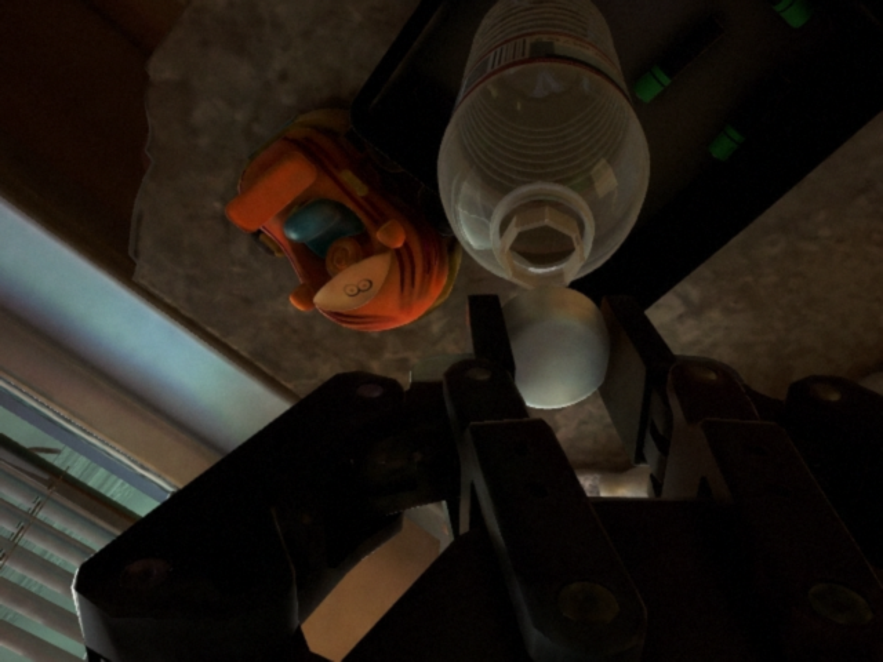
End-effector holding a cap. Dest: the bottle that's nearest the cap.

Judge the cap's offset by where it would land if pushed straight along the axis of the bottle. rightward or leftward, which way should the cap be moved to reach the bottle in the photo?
leftward
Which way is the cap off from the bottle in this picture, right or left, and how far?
Right, 0.9 mm
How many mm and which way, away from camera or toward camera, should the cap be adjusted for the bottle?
5.3 mm toward the camera.
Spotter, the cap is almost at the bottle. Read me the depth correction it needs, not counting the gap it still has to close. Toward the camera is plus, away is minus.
+5.3 mm
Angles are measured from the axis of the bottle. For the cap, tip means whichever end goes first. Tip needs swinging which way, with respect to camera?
Toward the camera.
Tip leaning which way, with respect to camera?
Away from the camera.
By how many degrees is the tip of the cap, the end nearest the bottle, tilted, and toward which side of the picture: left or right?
8° to the left
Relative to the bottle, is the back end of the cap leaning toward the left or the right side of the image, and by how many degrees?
Toward the right side, 8 degrees
